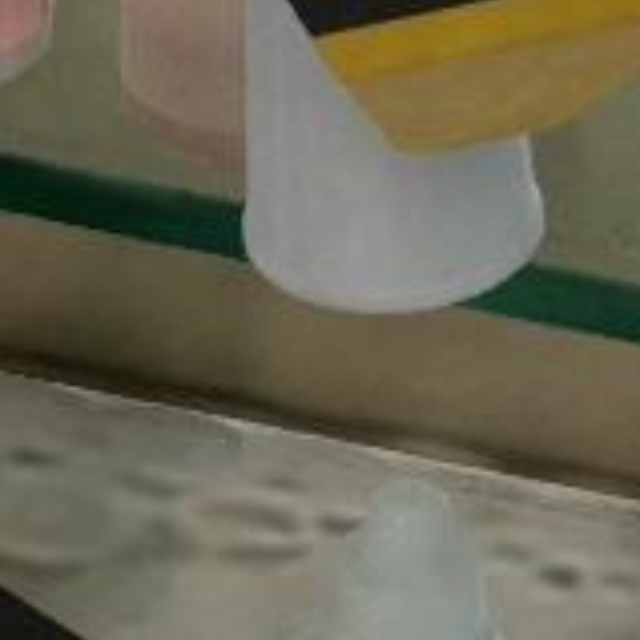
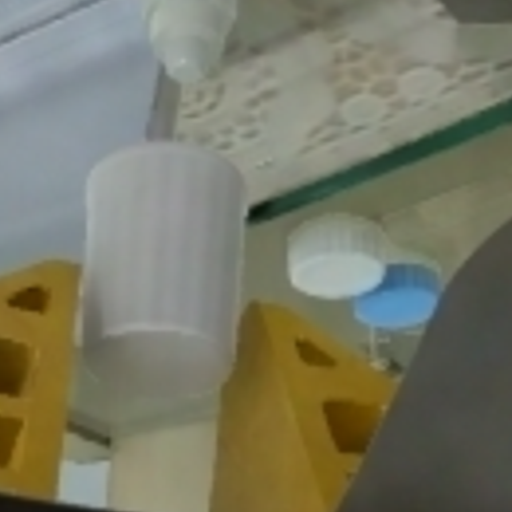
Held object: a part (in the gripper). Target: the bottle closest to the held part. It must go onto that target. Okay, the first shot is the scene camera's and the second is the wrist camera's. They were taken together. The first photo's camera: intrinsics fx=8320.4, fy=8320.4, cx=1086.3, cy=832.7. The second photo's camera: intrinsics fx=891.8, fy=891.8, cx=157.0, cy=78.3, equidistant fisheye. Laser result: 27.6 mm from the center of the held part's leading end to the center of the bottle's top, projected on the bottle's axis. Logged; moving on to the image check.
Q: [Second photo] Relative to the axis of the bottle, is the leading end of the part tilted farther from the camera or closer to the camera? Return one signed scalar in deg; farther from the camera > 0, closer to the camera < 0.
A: 6.2
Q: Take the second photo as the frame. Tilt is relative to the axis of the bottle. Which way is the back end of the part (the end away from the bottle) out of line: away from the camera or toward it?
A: Toward it
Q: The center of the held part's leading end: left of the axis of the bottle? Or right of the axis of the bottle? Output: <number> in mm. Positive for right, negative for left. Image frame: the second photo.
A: -2
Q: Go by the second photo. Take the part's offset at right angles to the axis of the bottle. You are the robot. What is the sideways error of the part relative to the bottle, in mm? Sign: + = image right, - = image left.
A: -2 mm
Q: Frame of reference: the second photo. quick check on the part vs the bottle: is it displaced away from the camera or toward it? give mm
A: toward the camera, 4 mm
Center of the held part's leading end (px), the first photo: [394, 232]
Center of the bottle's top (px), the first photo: [410, 493]
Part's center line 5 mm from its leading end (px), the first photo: [390, 181]
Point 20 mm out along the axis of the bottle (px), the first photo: [417, 290]
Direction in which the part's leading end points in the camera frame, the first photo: [0.02, 0.79, 0.61]
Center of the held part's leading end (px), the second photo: [167, 194]
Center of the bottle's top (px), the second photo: [186, 74]
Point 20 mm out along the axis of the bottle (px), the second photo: [182, 168]
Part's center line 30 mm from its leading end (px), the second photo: [157, 368]
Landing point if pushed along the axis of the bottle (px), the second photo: [175, 59]
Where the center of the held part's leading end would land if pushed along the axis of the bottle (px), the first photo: [384, 515]
